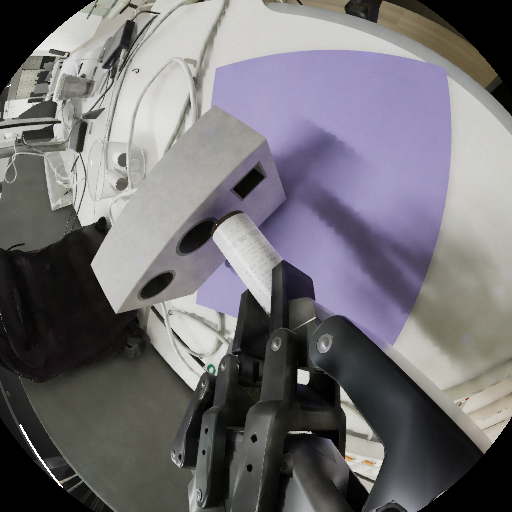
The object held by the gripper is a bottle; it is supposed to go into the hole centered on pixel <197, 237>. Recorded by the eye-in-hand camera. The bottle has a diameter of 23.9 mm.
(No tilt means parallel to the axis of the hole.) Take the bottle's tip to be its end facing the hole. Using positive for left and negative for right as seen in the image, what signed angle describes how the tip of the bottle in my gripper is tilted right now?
-6°
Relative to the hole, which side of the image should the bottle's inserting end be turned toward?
Left
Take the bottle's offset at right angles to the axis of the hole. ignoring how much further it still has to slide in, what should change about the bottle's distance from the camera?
make it farther
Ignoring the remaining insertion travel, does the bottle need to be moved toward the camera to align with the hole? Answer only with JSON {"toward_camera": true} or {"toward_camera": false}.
{"toward_camera": false}
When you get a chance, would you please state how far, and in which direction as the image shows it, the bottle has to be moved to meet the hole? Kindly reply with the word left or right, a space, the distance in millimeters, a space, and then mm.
left 19 mm
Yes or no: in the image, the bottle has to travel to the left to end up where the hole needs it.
Yes
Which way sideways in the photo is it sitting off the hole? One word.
right
